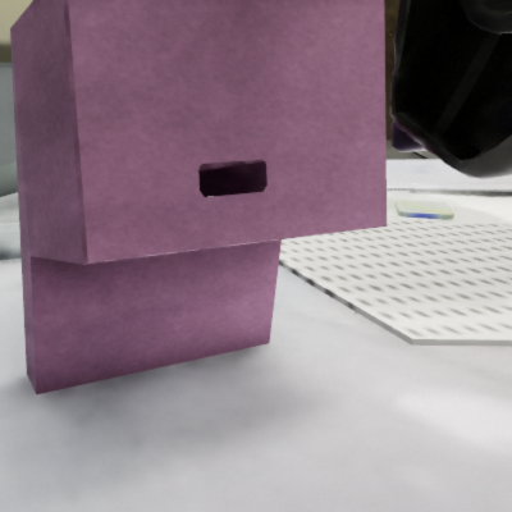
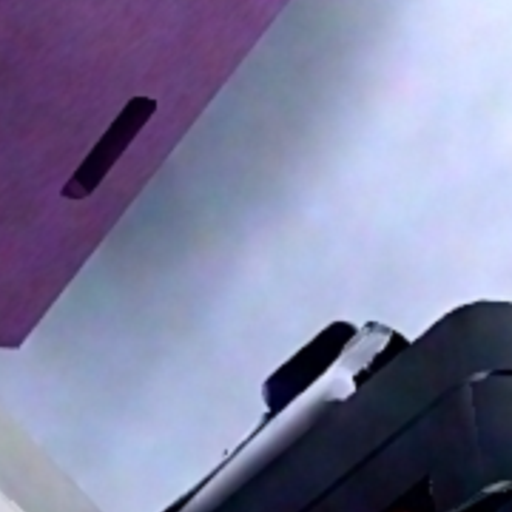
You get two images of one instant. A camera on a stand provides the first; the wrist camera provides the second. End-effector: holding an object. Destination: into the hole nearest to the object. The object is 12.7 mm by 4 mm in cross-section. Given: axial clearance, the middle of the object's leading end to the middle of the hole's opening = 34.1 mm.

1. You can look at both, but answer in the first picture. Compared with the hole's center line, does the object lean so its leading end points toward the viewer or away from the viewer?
away

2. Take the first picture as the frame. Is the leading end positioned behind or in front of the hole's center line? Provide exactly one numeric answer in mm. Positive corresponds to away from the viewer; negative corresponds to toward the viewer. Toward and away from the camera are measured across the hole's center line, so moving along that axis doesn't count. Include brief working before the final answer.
The first picture: leading end at (430, 133), hole at (233, 178)
The second picture: leading end at (303, 351), hole at (109, 148)
Let g be the gap along the axis, d the offset away from the first picture's camera, and s the offset downward in the first picture
s ≈ -2.2 mm
In the first picture it looks 22.1 mm out along the axis: 0.63 g + 0.78 d + 0.01 s = 22.1
In the second picture it looks 28.9 mm out along the axis: 0.88 g - 0.17 d + 0.45 s = 28.9
Solving: g = 34.1 mm, d = 0.8 mm
Answer: +0.8

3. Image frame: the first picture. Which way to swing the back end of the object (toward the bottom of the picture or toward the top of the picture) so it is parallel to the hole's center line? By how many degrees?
down, 1°
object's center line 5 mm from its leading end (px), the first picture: (470, 126)
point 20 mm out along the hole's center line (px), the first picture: (327, 166)
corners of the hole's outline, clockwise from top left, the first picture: (198, 164), (266, 159), (267, 191), (200, 197)
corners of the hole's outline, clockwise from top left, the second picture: (134, 94), (161, 102), (85, 200), (56, 195)
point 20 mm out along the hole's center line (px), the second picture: (223, 267)
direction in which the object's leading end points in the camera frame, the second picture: [-0.54, -0.78, 0.31]
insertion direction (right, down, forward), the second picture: [-0.65, -0.67, 0.35]
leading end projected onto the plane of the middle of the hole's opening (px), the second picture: (102, 141)
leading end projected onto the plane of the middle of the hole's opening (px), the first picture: (236, 165)
